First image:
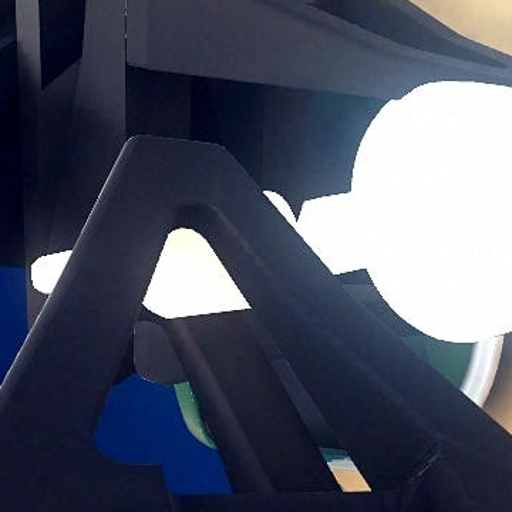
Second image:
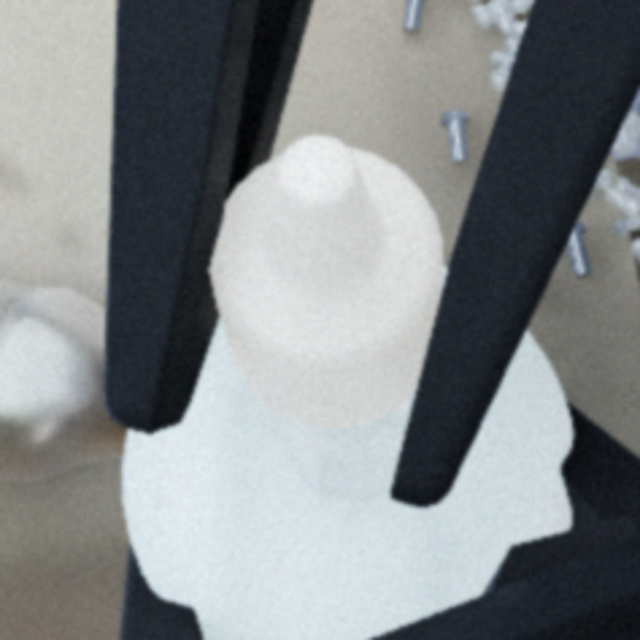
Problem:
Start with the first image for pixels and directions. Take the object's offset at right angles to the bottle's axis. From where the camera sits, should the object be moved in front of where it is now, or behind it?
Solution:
behind
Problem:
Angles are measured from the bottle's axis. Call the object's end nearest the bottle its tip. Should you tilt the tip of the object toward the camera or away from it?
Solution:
away
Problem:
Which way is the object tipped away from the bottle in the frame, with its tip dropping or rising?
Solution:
dropping
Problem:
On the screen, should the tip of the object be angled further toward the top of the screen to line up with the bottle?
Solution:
Yes
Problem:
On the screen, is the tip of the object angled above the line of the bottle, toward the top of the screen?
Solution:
No
